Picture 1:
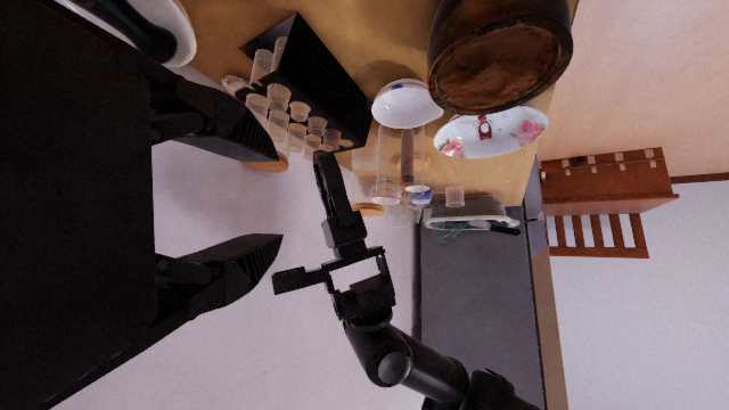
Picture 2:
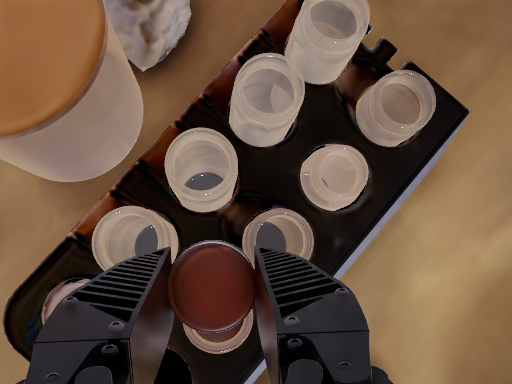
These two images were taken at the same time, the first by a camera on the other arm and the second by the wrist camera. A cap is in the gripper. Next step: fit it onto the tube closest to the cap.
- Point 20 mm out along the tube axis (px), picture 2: (218, 325)
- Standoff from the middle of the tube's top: 13.6 mm
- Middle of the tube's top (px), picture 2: (218, 319)
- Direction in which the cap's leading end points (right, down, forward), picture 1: [0.00, -0.98, 0.20]
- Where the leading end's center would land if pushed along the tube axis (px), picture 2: (213, 281)
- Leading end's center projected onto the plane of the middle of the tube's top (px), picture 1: (322, 146)
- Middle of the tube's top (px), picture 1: (330, 147)
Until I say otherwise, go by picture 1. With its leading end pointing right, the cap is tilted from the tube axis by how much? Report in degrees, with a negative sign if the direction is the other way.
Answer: -3
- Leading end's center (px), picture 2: (213, 283)
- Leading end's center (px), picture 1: (321, 153)
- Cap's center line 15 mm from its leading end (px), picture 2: (211, 288)
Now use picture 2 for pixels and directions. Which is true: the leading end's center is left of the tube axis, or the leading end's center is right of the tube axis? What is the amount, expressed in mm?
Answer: Left, 2.0 mm
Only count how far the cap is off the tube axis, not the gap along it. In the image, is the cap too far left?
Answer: Yes
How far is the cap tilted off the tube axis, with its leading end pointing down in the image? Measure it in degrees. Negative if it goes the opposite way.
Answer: -3
